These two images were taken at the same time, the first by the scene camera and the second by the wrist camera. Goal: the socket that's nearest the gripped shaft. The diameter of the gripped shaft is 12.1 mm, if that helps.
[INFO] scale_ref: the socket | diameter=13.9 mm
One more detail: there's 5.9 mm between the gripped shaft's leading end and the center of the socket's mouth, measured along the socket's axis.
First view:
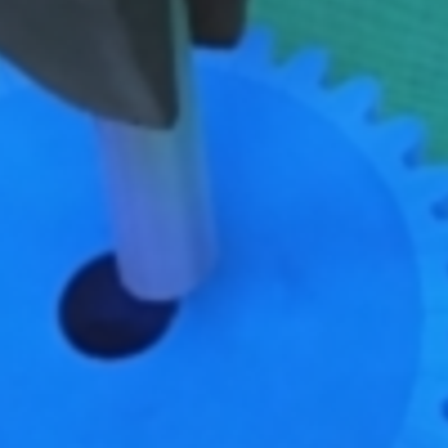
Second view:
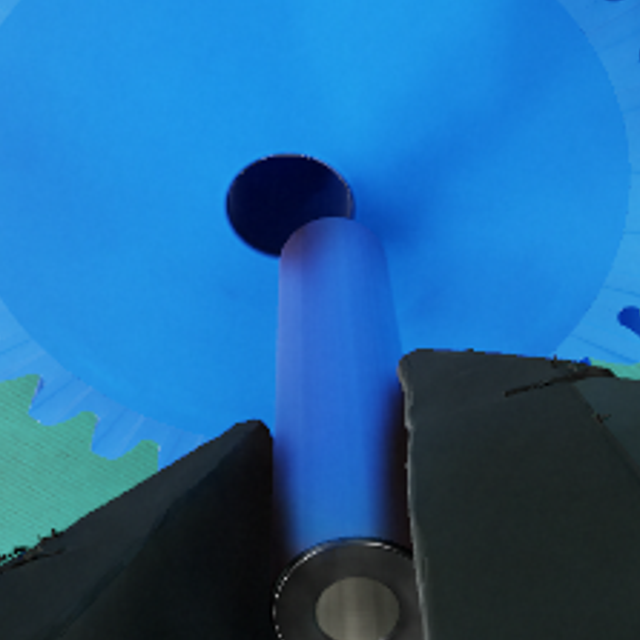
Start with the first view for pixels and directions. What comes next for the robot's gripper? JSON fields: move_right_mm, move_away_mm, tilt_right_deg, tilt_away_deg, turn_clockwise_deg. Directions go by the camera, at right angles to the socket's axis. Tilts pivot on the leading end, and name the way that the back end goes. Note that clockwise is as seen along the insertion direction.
{"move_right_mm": -6.1, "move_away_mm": -0.6, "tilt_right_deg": 6, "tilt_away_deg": -10, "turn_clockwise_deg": 0}
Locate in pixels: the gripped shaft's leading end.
(169, 261)
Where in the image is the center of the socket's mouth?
(119, 302)
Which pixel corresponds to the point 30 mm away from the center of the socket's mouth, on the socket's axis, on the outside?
(112, 145)
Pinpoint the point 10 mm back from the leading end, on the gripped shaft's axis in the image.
(160, 201)
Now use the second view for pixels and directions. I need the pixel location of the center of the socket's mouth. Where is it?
(289, 208)
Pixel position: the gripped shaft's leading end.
(333, 265)
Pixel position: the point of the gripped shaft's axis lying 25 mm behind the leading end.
(341, 386)
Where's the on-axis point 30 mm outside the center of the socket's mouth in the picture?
(276, 391)
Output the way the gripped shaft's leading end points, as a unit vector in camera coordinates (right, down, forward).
[0.01, -0.32, 0.95]
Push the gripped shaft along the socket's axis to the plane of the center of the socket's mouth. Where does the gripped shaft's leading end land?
(333, 234)
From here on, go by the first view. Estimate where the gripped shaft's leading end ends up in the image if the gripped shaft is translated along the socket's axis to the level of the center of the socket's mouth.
(169, 290)
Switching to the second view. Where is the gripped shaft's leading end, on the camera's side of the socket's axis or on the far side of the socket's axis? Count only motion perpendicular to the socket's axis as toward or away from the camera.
Far side
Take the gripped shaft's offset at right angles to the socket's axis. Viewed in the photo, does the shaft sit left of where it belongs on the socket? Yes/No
No
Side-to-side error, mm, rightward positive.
5.2 mm
